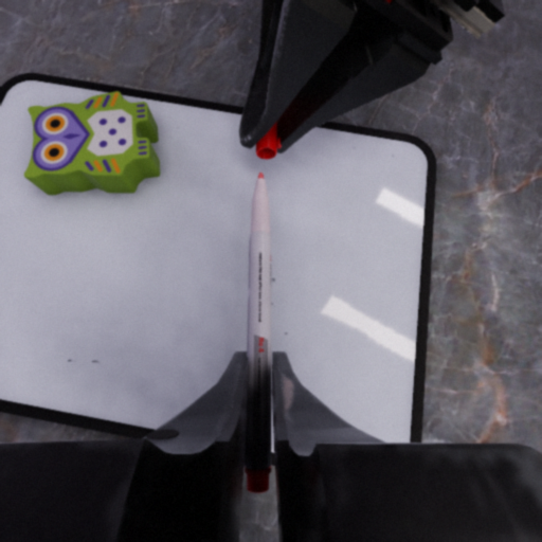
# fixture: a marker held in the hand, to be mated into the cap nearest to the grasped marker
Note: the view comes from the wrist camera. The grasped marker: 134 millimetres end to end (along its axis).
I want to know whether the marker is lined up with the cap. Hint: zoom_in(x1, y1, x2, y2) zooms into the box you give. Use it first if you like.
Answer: zoom_in(200, 110, 320, 230)
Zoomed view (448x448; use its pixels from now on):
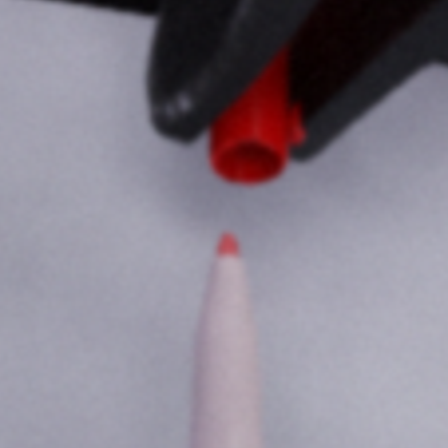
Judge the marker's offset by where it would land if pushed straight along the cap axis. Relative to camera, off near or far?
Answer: Near
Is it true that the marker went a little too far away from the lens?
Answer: No
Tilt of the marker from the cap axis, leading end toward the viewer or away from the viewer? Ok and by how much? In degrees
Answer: away, 2°
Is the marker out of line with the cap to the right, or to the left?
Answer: left
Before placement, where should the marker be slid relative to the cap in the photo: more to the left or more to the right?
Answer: It should be slid more to the right.
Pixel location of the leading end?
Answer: (228, 234)
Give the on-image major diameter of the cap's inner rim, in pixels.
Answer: 66 px
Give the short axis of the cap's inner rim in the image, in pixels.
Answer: 39 px
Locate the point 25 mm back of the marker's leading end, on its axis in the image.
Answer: (226, 412)
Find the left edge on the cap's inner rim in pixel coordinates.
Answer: (215, 162)
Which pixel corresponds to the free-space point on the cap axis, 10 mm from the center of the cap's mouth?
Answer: (248, 229)
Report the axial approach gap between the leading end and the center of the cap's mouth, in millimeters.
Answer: 13.0 mm
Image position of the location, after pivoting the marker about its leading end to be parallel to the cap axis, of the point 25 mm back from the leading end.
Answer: (228, 415)
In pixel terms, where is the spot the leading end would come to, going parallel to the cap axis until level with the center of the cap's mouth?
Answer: (228, 146)
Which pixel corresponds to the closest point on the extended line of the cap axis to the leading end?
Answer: (249, 249)
